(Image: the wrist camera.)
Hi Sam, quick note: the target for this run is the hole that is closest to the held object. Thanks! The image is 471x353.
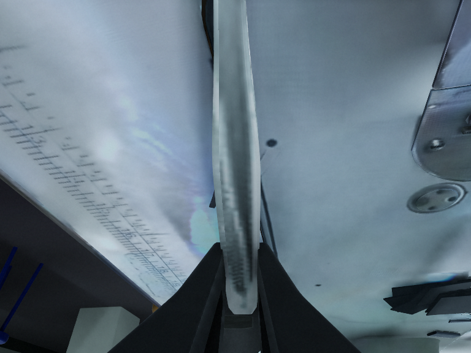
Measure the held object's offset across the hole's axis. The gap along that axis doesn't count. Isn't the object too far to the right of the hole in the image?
Yes
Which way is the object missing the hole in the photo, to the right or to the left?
It's missing it to the right.
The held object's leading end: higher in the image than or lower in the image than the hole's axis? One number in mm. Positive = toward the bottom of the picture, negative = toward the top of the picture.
-5
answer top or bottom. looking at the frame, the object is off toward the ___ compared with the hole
top
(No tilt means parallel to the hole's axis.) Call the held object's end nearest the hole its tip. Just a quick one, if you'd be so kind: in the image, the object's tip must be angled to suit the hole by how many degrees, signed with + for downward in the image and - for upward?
-34.7°
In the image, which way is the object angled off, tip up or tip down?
Tip down
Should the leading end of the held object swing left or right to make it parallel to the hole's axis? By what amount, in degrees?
Left, 0.5°
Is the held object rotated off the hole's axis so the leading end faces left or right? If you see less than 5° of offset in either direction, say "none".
none
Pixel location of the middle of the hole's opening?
(236, 322)
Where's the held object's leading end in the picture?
(242, 310)
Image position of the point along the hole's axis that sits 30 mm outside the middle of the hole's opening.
(233, 342)
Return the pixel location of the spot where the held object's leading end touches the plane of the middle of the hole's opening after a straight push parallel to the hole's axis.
(242, 308)
